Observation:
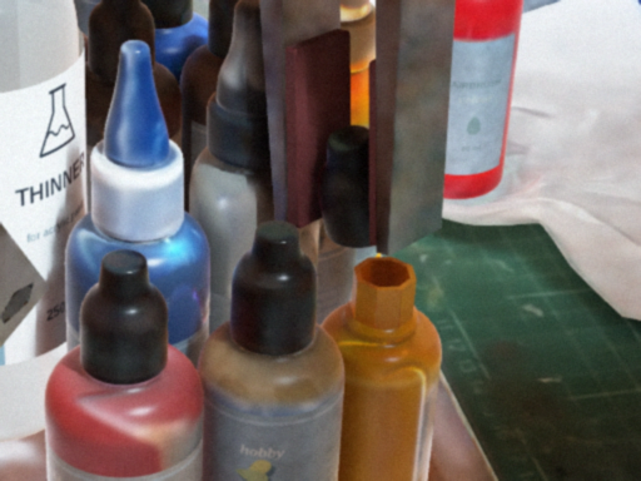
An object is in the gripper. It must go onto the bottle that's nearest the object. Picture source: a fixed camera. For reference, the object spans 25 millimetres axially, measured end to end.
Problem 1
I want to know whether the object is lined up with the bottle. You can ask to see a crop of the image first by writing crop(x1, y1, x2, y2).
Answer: crop(250, 120, 470, 340)
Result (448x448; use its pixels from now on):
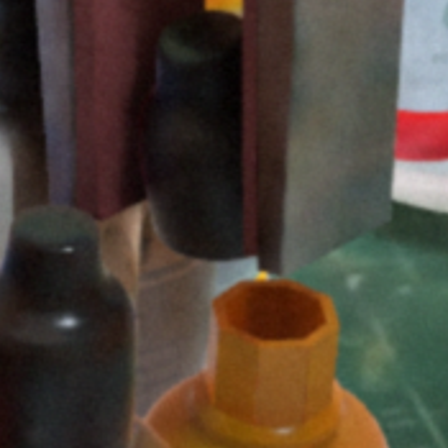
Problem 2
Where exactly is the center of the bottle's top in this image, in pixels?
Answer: (274, 312)
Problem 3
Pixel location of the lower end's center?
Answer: (237, 213)
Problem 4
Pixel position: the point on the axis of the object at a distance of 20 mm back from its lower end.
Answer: (207, 67)
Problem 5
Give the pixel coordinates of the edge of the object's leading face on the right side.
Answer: (320, 204)
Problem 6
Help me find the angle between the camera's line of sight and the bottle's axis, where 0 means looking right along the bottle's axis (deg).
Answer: 57°
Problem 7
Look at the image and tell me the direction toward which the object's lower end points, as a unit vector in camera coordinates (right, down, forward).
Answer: [0.18, 0.80, 0.57]
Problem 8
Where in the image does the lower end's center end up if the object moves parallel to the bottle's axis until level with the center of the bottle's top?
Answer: (230, 294)
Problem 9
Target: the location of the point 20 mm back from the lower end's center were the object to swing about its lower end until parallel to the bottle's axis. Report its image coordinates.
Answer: (249, 60)
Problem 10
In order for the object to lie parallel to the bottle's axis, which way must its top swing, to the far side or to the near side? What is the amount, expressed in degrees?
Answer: far side, 4°
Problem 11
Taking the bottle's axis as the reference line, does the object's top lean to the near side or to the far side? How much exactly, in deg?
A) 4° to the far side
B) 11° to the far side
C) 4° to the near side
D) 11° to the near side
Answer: C
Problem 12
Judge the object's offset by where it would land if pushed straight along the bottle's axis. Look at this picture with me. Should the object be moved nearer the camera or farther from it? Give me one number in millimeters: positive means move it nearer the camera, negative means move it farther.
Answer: +3.0 mm
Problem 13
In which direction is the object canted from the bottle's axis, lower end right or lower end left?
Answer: right
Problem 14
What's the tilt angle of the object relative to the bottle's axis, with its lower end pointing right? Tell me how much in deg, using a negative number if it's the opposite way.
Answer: 13
